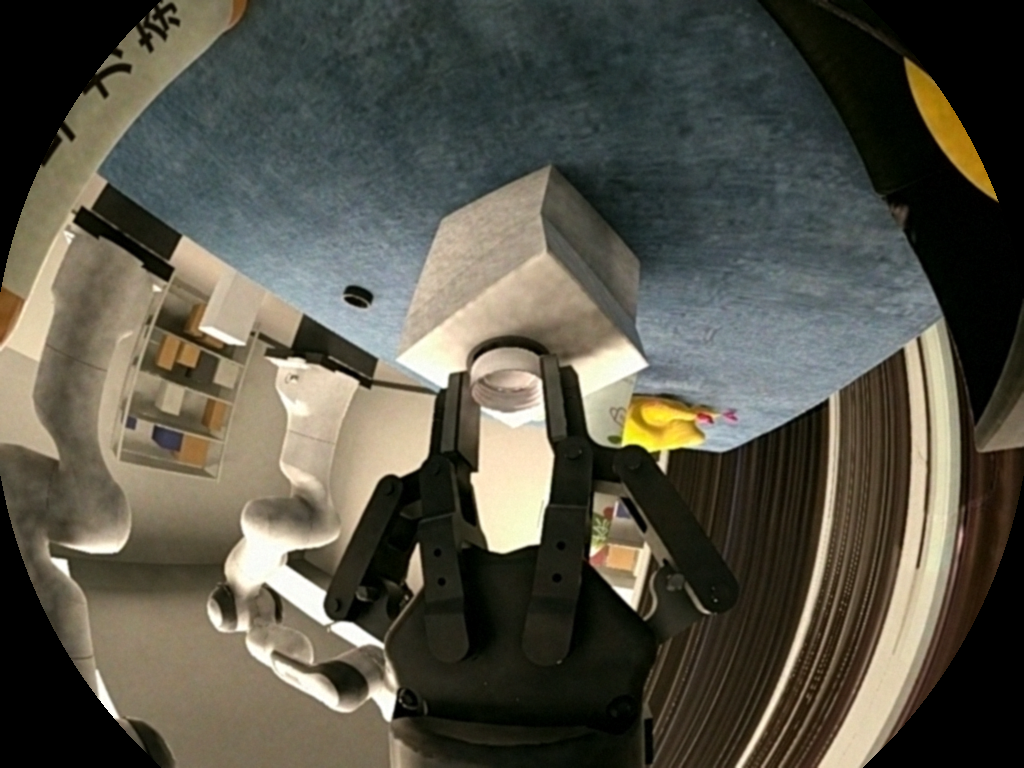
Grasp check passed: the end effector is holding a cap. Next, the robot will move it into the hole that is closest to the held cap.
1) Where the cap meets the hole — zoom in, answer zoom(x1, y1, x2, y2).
zoom(430, 280, 570, 420)
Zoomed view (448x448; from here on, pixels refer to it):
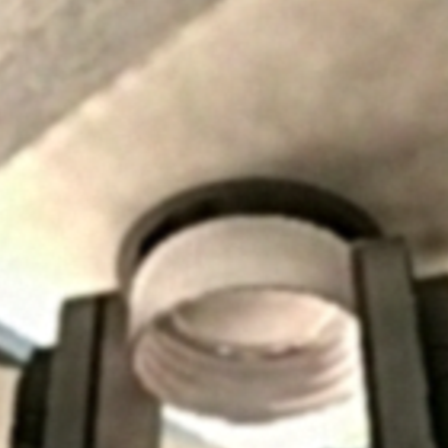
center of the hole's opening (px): [254, 274]
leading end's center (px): [252, 290]
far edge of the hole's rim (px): [255, 345]
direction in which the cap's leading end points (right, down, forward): [-0.02, -0.82, 0.58]
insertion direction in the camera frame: [-0.02, -0.80, 0.60]
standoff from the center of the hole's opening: 4.0 mm
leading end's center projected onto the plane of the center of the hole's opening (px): [252, 267]
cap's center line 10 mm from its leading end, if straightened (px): [253, 351]
